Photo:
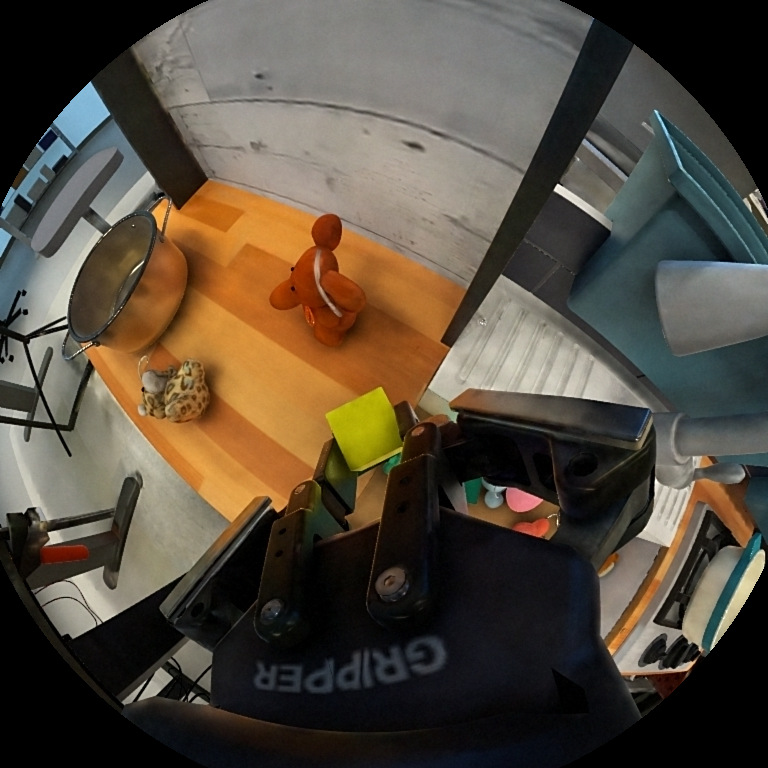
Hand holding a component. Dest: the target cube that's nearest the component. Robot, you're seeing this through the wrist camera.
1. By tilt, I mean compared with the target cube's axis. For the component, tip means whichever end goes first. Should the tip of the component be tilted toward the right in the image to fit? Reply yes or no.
no
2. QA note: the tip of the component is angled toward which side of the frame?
Right
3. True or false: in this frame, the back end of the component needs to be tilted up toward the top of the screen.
False
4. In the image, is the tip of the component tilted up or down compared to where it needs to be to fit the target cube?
down
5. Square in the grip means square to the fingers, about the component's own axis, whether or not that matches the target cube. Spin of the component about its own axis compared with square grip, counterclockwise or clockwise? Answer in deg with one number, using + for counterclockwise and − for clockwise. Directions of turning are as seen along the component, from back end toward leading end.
0
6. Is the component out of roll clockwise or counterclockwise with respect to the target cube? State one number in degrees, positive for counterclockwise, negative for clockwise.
-4
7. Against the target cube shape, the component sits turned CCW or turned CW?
CW
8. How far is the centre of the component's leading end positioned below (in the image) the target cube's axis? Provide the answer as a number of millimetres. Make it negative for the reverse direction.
-4.2
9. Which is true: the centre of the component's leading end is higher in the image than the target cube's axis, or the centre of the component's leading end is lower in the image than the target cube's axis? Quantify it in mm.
higher, 4.2 mm
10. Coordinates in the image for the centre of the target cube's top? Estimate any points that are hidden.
[365, 443]
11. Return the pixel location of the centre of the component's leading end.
[373, 435]
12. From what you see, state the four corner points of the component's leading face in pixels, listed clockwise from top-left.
[338, 424], [385, 401], [409, 447], [360, 471]
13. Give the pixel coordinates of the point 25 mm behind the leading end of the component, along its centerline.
[367, 429]
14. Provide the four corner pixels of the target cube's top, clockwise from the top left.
[331, 433], [375, 408], [401, 452], [356, 478]
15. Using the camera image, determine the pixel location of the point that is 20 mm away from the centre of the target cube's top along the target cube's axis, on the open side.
[362, 444]
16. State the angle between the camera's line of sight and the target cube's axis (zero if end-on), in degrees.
5 degrees
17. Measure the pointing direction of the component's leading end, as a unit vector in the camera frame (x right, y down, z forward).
[0.08, 0.29, 0.95]
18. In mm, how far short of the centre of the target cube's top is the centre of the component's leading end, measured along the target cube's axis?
Can't tell exactly from nearly end-on: roughly 0 to 16 mm. A look from the side would settle it.
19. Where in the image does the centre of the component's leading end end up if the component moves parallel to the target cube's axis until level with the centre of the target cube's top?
[374, 435]
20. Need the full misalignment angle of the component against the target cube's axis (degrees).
8 degrees
